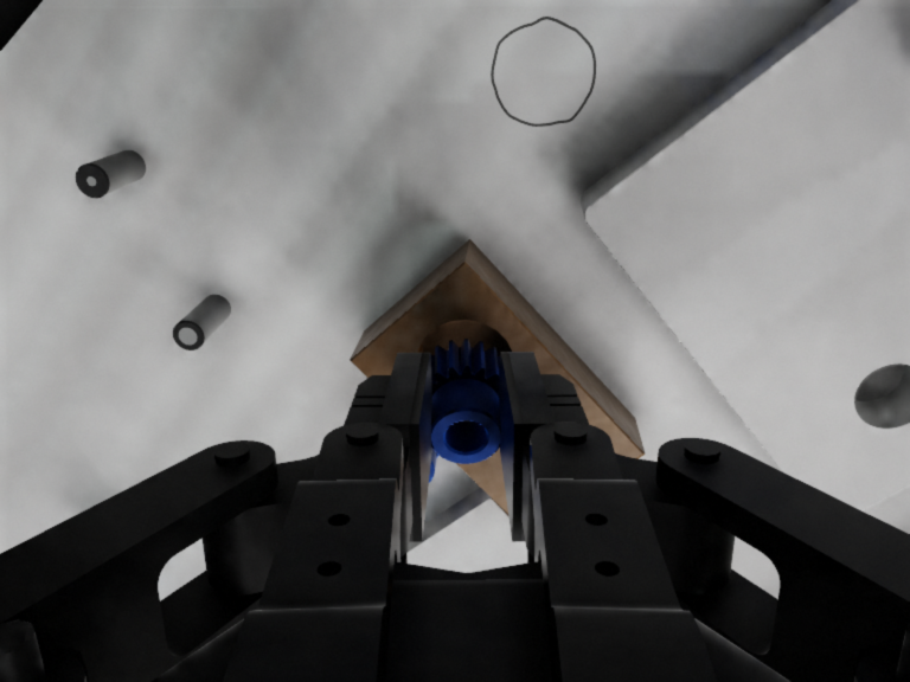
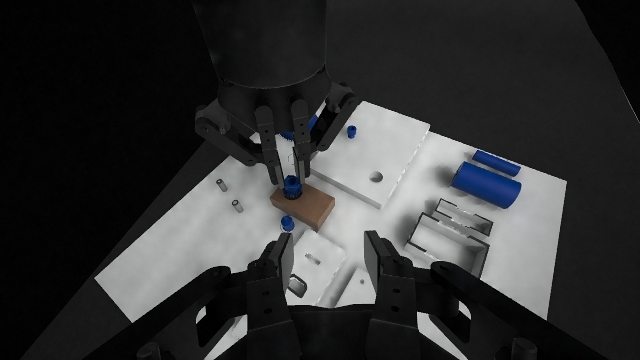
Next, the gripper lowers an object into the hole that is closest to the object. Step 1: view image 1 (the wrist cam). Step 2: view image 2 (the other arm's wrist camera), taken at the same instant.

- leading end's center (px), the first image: (464, 378)
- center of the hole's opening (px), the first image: (465, 365)
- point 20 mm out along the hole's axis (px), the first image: (458, 406)
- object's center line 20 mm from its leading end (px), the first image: (466, 436)
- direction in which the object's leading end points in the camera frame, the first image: [-0.01, -0.56, 0.83]
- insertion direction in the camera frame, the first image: [0.08, -0.40, 0.91]
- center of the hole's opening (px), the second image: (292, 191)
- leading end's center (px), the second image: (292, 189)
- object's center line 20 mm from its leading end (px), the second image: (291, 181)
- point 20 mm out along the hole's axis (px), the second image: (289, 181)
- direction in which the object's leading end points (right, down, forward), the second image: [-0.08, 0.44, 0.90]
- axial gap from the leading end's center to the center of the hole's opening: 6 mm
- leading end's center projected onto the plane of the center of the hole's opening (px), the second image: (292, 191)
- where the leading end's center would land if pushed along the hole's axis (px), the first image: (465, 367)

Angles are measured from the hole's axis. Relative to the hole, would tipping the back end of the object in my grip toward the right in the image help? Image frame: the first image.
No

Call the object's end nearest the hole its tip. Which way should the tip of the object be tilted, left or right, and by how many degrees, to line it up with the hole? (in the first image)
Right, 6 degrees

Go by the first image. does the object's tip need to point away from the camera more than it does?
yes

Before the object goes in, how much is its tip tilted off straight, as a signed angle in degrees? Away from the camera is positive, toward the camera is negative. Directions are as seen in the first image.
-10°

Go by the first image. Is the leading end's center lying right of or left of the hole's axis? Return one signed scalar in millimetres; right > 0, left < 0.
0

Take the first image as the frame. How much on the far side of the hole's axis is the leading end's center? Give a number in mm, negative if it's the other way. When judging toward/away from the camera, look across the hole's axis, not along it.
0
